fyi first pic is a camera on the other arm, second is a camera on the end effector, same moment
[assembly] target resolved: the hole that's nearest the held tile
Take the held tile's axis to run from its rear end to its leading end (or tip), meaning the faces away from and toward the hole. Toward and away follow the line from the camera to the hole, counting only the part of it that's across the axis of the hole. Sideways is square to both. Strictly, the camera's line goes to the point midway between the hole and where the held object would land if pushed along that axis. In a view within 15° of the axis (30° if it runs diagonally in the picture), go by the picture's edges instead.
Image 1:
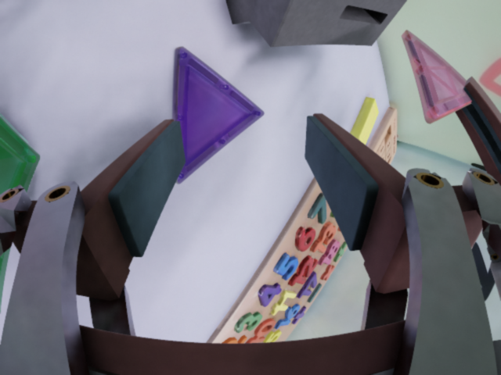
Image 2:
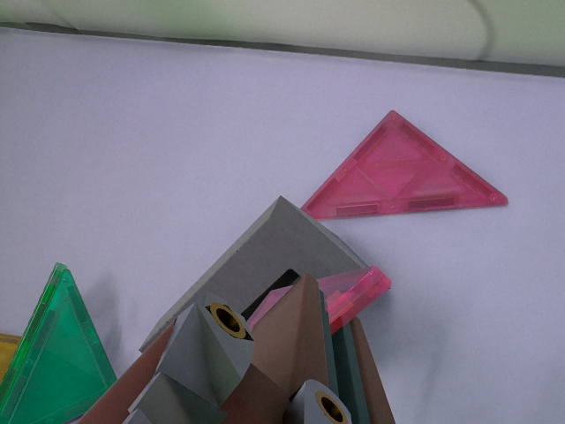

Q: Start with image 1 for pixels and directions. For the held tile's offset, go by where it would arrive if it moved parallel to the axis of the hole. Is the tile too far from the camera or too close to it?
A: Too far from the camera, by 14.8 mm.
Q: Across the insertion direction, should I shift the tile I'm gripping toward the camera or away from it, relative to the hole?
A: I should shift it toward the camera.
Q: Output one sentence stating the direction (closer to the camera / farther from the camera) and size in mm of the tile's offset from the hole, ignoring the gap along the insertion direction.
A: The tile is 14.8 mm farther from the camera.
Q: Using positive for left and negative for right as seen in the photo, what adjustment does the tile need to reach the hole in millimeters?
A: +9.5 mm
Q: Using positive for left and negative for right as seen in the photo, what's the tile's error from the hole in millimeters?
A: -9.5 mm
